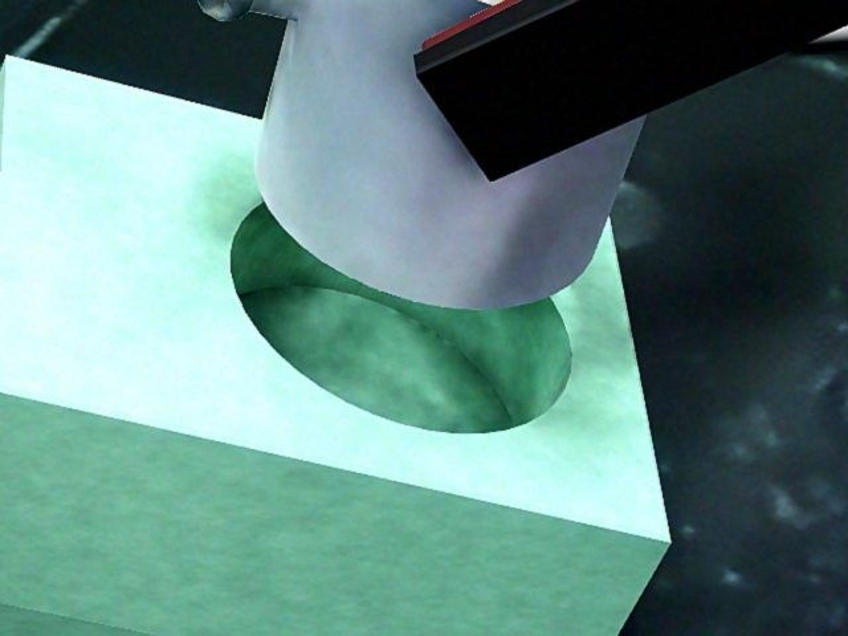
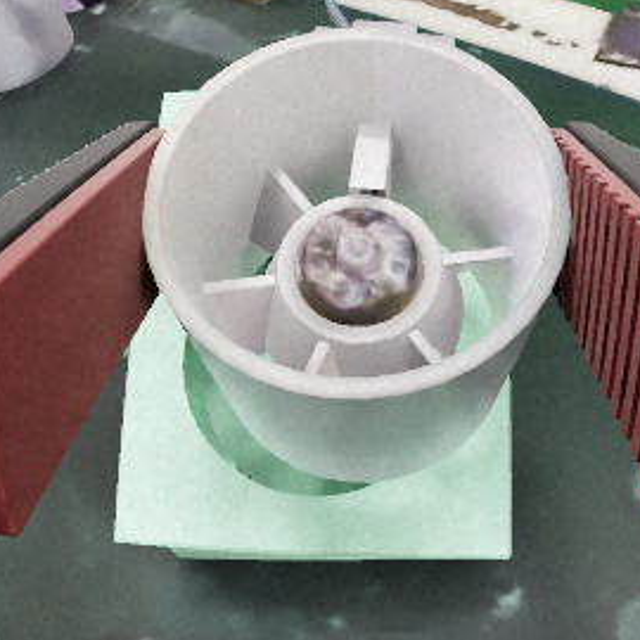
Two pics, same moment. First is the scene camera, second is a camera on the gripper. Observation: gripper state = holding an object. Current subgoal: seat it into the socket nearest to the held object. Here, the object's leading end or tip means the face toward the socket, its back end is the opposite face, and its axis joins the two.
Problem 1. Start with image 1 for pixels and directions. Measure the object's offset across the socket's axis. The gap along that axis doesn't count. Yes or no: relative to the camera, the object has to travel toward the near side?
Yes
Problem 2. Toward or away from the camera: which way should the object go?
Toward the camera
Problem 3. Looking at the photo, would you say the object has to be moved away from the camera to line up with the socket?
No
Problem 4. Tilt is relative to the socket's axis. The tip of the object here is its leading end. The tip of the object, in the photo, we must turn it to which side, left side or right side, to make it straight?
left
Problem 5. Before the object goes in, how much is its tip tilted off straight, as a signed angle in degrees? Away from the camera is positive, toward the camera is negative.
+2°
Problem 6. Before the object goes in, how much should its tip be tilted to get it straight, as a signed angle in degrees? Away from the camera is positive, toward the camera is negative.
-2°
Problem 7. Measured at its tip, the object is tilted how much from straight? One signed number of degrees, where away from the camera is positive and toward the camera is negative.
+2°
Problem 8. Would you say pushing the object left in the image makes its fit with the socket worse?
Yes
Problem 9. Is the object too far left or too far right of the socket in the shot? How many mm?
Left, 4.0 mm
